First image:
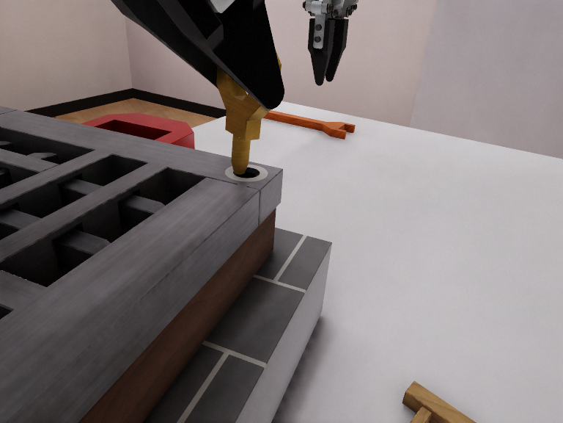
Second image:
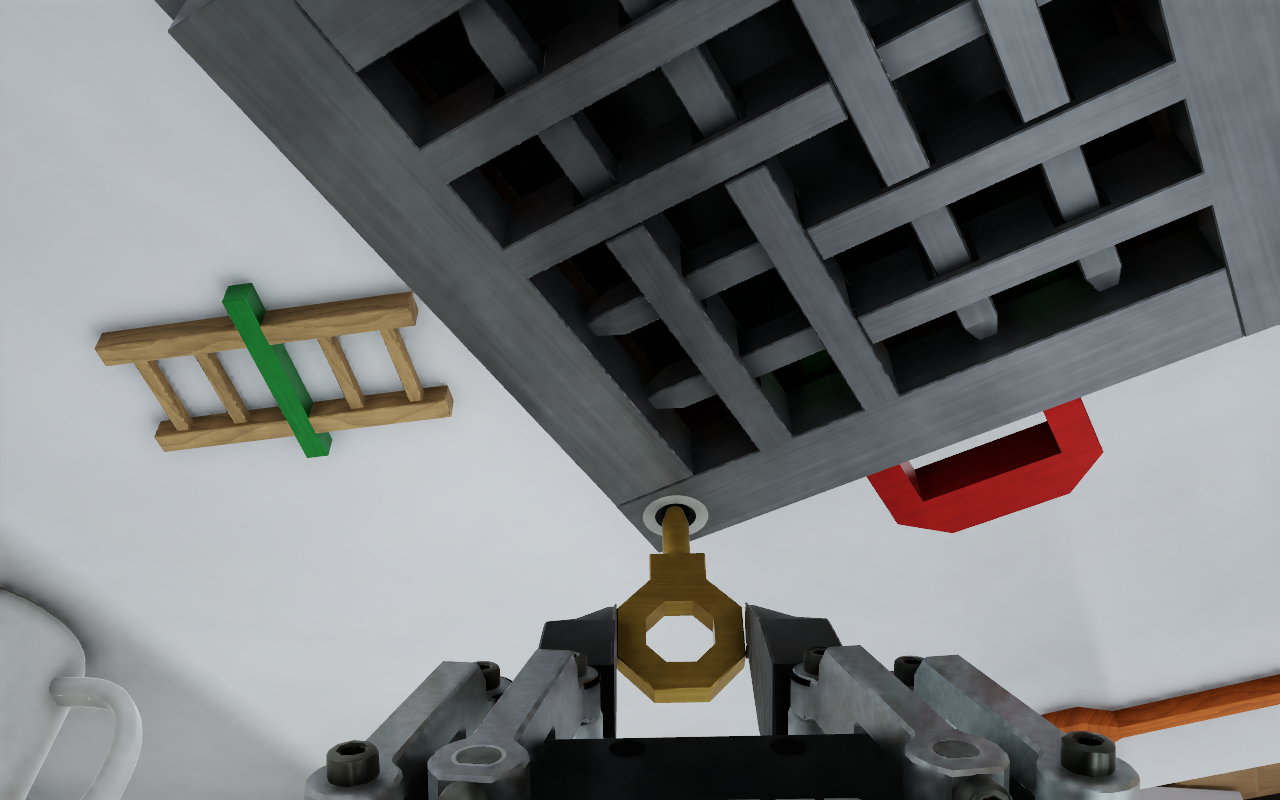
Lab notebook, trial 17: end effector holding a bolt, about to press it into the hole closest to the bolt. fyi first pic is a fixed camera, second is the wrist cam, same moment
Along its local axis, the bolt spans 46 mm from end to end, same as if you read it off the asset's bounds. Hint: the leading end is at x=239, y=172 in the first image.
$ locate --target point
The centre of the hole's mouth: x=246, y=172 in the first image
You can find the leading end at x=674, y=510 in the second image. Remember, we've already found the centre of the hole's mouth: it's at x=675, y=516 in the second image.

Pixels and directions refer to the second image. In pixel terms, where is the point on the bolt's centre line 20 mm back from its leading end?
x=677, y=586
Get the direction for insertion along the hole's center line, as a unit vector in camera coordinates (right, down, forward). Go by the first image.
[-0.07, 0.87, 0.48]
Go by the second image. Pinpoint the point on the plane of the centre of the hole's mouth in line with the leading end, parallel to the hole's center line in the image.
x=674, y=507
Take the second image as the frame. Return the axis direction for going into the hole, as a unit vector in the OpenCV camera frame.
[-0.02, -0.70, 0.71]
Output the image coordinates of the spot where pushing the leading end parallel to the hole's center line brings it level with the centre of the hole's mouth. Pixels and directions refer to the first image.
x=239, y=174
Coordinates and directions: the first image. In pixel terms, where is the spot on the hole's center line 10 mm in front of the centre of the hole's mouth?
x=247, y=145
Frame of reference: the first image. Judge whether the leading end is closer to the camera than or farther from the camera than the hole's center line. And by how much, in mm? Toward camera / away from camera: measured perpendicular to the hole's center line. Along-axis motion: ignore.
2 mm closer
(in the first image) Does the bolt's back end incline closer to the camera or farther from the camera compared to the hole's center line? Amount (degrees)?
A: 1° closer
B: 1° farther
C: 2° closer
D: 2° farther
D
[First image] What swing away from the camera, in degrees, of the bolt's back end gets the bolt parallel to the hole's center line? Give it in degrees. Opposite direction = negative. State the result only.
-2
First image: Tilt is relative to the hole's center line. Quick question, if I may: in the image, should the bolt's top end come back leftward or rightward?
It should come back 3° leftward.
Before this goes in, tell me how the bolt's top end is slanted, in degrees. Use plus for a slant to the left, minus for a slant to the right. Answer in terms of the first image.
-3°
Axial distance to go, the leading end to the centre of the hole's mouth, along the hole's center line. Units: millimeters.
1 mm
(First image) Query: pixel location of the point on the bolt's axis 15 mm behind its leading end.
x=242, y=130
